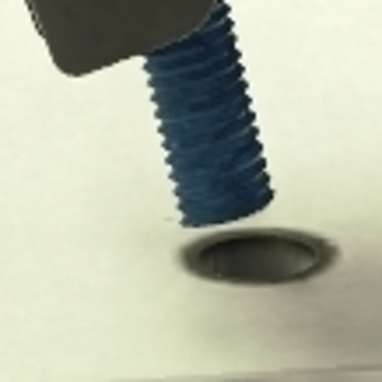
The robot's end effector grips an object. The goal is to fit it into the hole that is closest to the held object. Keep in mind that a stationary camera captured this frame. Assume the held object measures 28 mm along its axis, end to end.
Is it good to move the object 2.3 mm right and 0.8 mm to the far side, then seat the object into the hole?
Not yet. Swing the object's upper end 12° right and 9° to the near side, pivoting on its bottom. Then make that move, and slide it straight in.

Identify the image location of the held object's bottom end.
(228, 212)

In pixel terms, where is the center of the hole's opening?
(257, 256)

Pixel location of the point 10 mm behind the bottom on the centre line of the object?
(201, 93)

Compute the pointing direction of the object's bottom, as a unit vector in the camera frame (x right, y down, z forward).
[0.22, 0.95, 0.20]

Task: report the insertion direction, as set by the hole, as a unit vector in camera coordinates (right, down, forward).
[0.02, 0.93, 0.36]

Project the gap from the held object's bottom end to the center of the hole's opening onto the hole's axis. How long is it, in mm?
4.1 mm

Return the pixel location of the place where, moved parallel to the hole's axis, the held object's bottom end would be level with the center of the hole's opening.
(228, 260)

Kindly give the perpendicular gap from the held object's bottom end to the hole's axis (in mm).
2.4 mm
